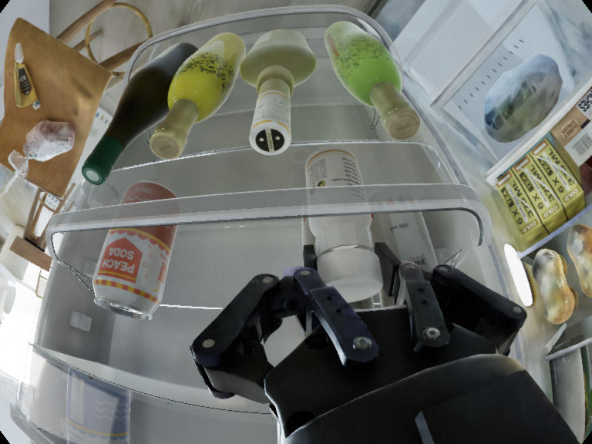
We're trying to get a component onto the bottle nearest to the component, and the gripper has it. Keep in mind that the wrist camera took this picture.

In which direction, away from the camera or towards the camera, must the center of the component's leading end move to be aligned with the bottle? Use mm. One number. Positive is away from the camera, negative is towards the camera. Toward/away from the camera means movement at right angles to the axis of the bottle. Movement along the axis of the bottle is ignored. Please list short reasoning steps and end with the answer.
Leading end at x=345, y=265, bottle at x=345, y=258
Gap along the axis ≈ 3.4 mm
Pushed straight on, it lands at x=345, y=260
Its miss has a component of 2.4 px away from the camera
Scale that way ≈ 0.62 px/mm
Offset = 2.4 / 0.62 = 3.9 mm
=> -3.9
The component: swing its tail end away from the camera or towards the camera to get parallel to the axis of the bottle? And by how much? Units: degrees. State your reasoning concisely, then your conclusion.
If it were straight, the component would be seen about 67° from end-on
It's seen about 63° from end-on
Its tail end leans 67 - 63 = 4° towards the camera, so its leading end points away from the camera
=> 4° away
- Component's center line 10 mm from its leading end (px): x=347, y=279
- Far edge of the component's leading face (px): x=347, y=279
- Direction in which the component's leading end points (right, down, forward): [-0.01, -0.79, 0.62]
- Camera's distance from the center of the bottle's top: 16.3 cm
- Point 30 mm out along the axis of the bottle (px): x=350, y=303
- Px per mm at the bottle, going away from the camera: 0.6
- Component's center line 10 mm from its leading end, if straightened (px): x=347, y=279
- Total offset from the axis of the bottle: 4.0 mm
